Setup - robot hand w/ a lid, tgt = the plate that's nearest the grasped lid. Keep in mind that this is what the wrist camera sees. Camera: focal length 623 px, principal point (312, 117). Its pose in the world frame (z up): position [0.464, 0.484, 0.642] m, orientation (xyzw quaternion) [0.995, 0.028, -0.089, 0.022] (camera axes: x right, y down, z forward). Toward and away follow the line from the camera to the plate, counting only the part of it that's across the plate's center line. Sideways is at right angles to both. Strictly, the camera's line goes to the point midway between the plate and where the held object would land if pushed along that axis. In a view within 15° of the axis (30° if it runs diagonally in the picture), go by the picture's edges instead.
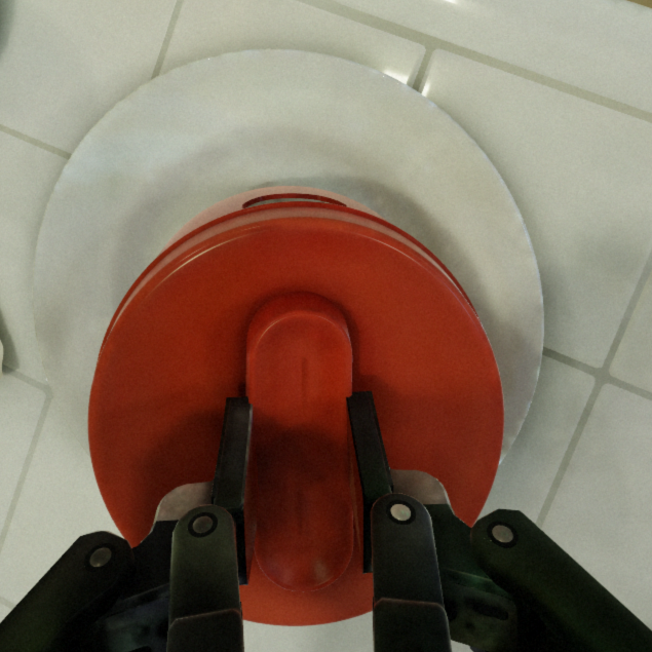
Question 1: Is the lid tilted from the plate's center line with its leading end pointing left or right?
Left
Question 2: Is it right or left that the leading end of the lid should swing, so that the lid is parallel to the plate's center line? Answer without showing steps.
Right
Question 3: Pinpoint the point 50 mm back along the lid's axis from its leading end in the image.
(296, 408)
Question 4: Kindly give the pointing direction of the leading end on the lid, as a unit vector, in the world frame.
[-0.25, -0.01, -0.97]
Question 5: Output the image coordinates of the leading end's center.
(290, 341)
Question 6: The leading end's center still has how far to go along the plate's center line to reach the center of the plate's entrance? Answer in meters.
0.0145 m
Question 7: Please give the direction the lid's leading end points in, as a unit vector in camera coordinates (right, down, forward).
[-0.07, -0.04, 1.00]
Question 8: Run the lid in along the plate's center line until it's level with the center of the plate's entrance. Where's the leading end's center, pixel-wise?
(298, 327)
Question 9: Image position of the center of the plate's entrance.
(274, 309)
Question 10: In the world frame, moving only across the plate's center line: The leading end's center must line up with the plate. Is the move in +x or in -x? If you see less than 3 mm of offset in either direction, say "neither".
-x
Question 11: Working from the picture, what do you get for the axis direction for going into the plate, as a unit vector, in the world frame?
[0.00, 0.00, -1.00]
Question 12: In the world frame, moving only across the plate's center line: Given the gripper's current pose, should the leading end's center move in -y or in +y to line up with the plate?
+y
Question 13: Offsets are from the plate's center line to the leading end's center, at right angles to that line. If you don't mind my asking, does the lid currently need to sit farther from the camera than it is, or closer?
closer
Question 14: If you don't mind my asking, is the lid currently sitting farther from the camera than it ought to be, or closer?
farther
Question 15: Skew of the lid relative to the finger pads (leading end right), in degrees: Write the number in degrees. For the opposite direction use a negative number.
-2
